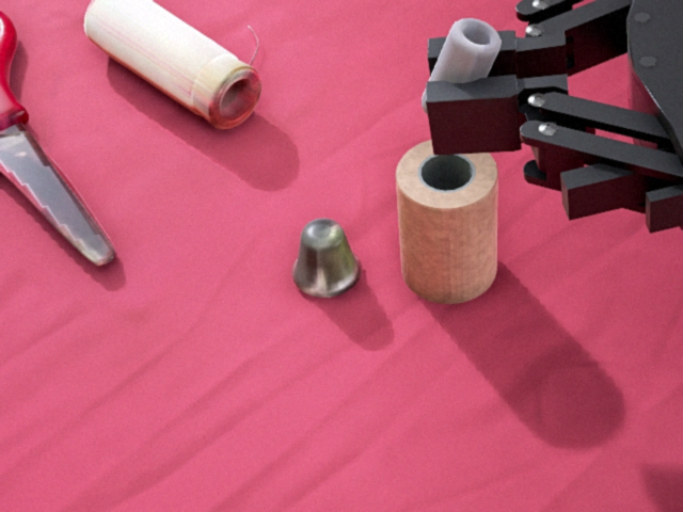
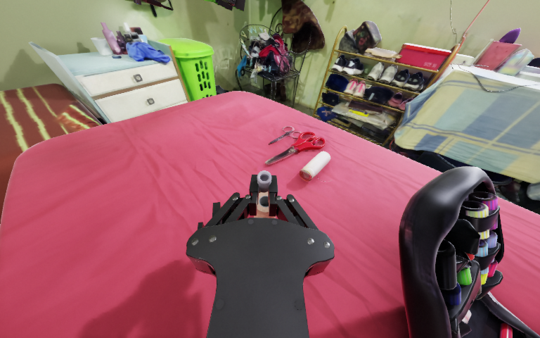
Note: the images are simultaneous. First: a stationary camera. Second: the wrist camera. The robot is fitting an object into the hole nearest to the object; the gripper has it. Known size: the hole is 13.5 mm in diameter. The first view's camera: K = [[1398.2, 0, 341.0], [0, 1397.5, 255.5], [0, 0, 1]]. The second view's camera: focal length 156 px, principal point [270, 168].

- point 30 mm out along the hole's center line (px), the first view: [444, 85]

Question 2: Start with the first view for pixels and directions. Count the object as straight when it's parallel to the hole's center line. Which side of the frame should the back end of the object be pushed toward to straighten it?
Left

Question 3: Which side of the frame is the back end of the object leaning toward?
Right
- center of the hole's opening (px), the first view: [446, 172]
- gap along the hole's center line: 24.4 mm
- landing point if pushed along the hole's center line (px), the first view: [445, 179]

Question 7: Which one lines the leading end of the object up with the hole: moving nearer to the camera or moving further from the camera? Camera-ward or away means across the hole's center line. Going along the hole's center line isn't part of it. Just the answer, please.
further

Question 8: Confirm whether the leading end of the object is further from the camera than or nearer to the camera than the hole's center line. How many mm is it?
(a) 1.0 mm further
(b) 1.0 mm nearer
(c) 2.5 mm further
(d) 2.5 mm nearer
d

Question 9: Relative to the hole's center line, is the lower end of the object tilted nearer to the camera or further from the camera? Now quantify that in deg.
0°
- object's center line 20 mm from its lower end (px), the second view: [264, 179]
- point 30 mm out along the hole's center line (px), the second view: [266, 183]
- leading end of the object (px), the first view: [444, 109]
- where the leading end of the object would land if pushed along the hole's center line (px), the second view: [263, 201]
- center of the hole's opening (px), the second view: [265, 201]
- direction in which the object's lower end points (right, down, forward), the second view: [-0.05, 0.44, 0.90]
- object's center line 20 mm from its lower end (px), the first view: [470, 49]
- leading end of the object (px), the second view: [263, 186]

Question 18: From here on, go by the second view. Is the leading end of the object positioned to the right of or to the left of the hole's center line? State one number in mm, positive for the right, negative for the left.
-2.5

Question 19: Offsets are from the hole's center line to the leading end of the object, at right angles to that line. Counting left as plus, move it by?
-2.5 mm
